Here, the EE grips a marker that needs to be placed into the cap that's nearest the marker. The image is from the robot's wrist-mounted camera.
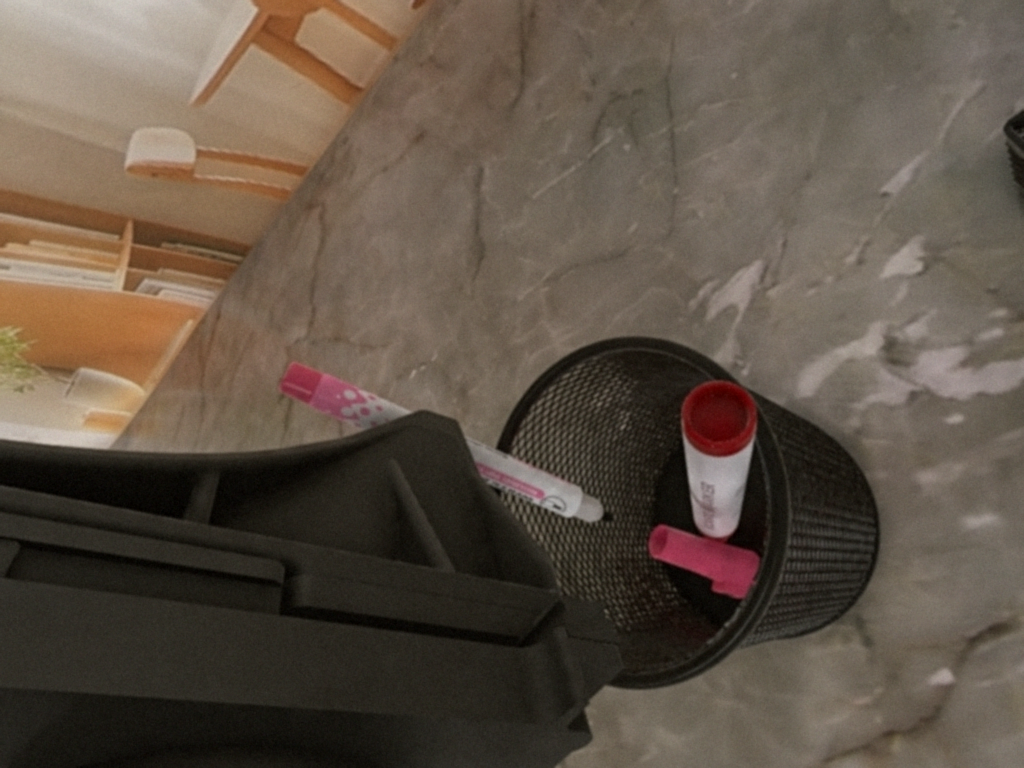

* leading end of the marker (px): [613, 519]
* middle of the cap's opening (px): [658, 540]
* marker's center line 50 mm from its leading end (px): [473, 458]
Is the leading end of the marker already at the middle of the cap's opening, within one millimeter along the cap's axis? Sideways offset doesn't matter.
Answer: no
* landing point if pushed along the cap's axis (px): [659, 536]
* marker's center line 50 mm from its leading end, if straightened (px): [468, 469]
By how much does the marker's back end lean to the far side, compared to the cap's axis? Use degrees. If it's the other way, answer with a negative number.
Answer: -1
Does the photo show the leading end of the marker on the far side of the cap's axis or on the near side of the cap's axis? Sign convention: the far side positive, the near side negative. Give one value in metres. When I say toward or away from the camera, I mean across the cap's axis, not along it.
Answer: 0.000
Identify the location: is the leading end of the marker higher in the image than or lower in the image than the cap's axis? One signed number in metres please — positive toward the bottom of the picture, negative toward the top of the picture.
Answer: -0.002
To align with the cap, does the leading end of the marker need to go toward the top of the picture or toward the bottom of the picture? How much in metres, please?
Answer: down, 0.002 m
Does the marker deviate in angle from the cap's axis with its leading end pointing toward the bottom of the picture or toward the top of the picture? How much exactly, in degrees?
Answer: down, 4°
